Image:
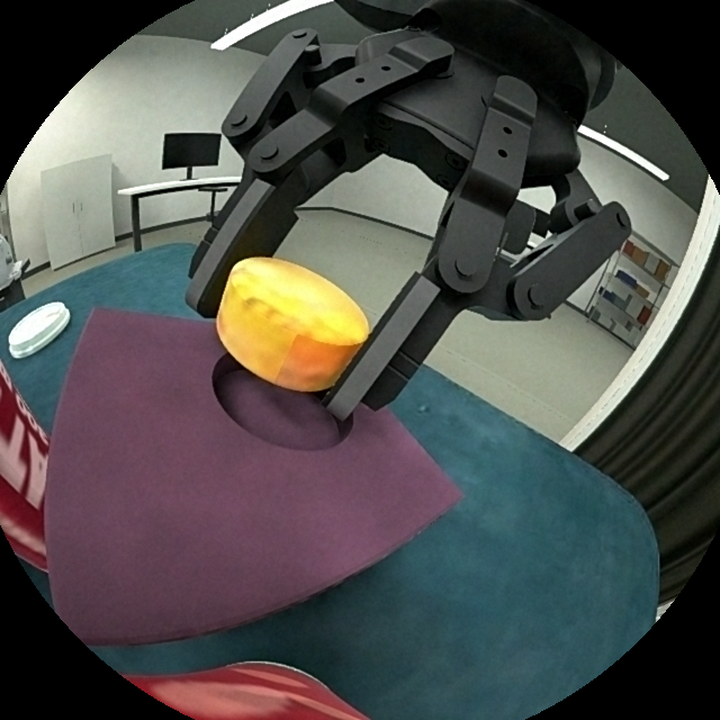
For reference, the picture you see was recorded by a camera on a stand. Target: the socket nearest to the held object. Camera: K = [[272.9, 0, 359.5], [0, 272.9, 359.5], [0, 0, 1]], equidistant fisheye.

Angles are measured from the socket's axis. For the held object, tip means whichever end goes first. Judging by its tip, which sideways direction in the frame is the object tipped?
Left

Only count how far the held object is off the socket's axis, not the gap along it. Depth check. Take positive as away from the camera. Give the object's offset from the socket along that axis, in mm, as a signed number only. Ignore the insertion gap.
+3.3

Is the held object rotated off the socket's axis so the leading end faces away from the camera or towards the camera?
Away

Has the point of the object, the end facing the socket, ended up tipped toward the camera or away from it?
Away from it

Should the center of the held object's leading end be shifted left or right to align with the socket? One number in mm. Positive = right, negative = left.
6.5

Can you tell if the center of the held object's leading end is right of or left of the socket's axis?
Left
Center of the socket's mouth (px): (286, 390)
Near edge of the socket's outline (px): (268, 442)
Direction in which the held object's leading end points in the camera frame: [-0.51, 0.71, 0.49]
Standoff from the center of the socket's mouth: 12.4 mm
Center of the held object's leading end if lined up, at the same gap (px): (302, 355)
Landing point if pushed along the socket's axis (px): (268, 375)
